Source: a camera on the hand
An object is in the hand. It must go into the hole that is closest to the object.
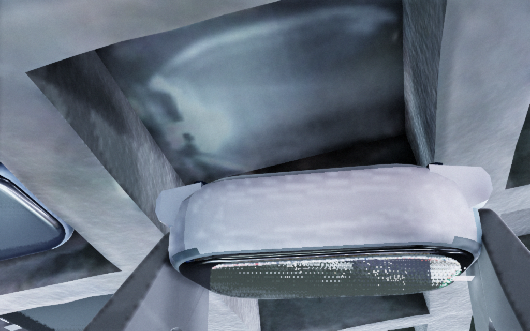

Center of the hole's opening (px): (273, 153)
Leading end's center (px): (319, 199)
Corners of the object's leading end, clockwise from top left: (180, 171), (453, 149), (424, 219), (233, 230)
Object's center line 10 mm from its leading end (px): (322, 256)
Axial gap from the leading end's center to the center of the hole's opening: 8.6 mm
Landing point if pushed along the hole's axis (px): (311, 160)
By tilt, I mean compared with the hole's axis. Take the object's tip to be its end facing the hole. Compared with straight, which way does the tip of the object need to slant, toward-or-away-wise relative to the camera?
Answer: Away from the camera
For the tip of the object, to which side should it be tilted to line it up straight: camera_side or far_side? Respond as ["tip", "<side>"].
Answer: ["tip", "far_side"]
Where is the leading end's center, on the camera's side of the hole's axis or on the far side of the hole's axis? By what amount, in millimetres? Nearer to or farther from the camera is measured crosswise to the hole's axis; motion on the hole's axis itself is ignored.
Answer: 4.0 mm to the far side
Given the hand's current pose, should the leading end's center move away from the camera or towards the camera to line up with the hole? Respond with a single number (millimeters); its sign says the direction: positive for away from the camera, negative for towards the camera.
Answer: -4.0
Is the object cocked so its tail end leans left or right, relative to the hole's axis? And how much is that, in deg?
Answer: 7° left
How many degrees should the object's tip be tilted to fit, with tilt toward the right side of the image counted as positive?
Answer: -7°
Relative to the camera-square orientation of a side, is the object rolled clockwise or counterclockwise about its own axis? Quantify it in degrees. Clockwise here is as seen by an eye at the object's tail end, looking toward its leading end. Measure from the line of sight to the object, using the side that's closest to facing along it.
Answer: 4° counterclockwise
